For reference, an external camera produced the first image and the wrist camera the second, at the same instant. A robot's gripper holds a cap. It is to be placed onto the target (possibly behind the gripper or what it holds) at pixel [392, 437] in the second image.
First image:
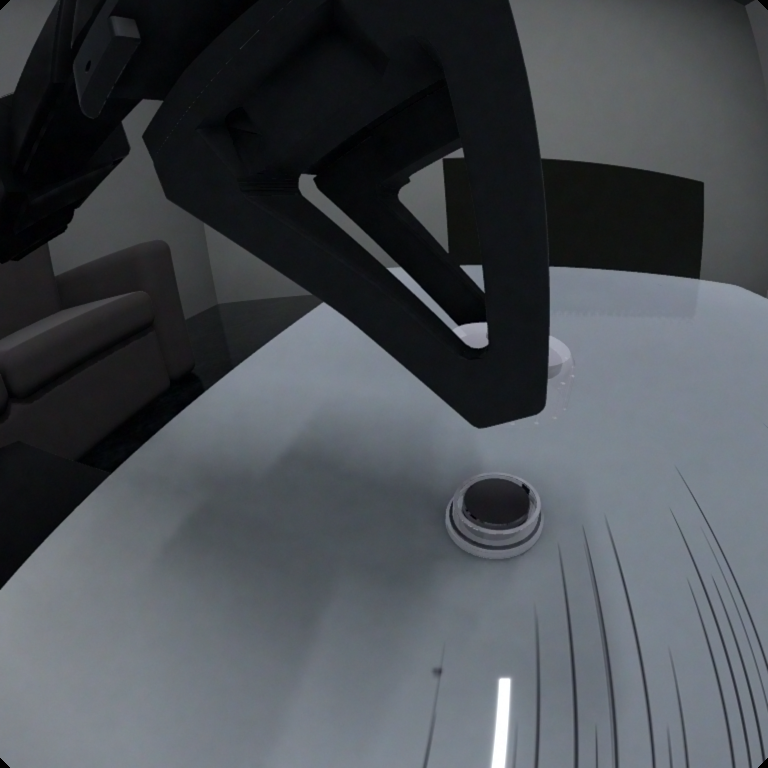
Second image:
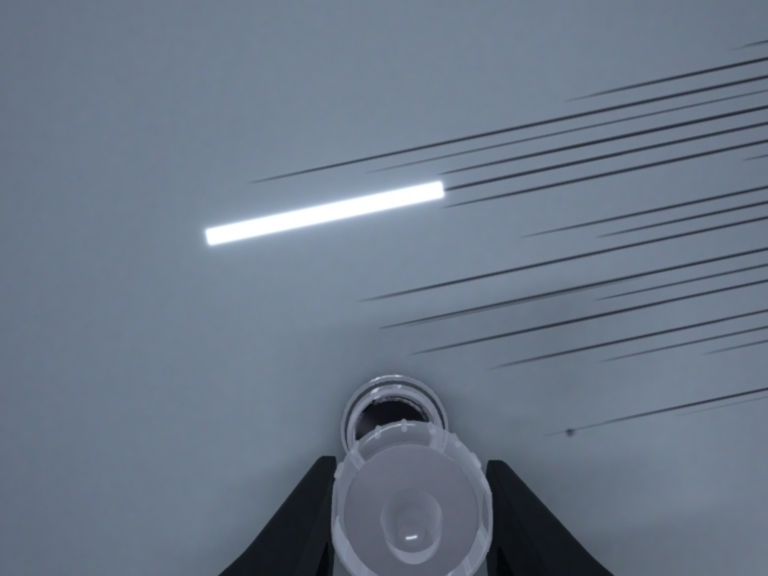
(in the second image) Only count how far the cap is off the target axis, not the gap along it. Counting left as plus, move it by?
2.5 mm

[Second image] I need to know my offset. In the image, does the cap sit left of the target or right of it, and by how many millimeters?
Right of it, 2.5 mm

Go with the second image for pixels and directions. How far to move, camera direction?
1.5 mm toward the camera.

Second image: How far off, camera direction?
1.5 mm too far from the camera.

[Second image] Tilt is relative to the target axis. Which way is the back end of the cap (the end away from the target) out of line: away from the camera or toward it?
Toward it
